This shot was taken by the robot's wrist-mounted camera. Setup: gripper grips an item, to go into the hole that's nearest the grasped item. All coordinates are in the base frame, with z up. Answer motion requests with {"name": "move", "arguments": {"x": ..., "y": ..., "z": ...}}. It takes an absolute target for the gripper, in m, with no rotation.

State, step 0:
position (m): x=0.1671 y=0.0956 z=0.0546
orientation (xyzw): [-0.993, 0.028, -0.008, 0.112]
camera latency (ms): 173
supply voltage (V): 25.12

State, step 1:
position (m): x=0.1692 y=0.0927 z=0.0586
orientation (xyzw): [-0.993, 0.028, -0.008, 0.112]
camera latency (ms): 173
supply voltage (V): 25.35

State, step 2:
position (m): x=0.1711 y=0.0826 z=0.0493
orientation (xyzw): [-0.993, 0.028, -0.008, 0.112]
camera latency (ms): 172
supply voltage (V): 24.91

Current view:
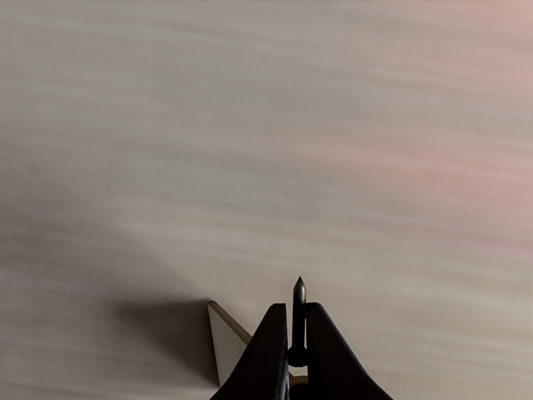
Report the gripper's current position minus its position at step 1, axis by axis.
x=0.0019 y=-0.0101 z=-0.0093

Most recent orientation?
[-0.993, 0.028, -0.008, 0.112]

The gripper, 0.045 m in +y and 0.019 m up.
{"name": "move", "arguments": {"x": 0.1711, "y": 0.1276, "z": 0.0683}}
